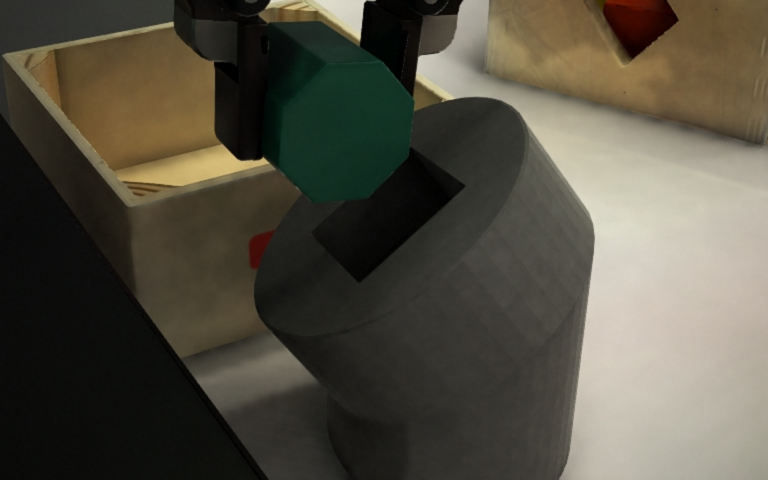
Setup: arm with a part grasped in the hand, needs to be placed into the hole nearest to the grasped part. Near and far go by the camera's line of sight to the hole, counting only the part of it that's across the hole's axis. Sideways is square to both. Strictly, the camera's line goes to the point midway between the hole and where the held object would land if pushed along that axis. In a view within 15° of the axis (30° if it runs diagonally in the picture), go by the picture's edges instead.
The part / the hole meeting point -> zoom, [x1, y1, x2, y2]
[120, 10, 550, 440]
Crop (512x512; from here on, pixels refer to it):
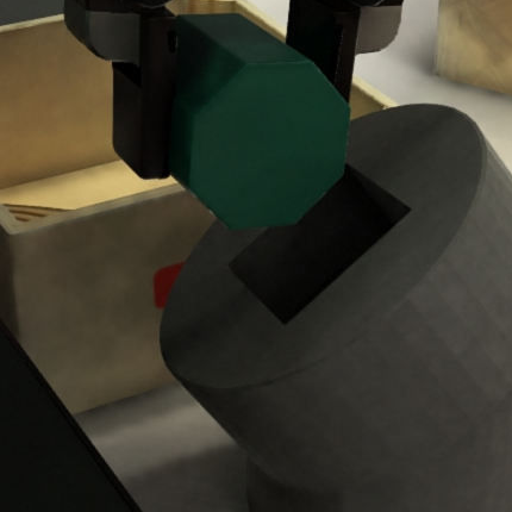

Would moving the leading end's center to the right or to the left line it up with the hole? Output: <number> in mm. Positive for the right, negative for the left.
-4

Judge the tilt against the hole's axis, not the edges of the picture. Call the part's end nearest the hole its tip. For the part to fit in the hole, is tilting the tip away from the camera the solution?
No

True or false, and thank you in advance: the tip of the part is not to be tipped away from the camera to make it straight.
True

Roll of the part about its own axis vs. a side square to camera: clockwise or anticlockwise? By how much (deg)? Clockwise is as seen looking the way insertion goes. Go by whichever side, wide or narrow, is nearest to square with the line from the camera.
5° anticlockwise
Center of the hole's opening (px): [315, 238]
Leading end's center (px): [282, 169]
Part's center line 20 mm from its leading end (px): [231, 113]
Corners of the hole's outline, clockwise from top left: [224, 265], [342, 160], [414, 209], [284, 325]
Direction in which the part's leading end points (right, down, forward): [0.56, 0.59, 0.59]
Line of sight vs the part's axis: 58°
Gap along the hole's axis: 20 mm
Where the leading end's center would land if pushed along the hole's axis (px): [329, 228]
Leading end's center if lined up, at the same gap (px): [267, 180]
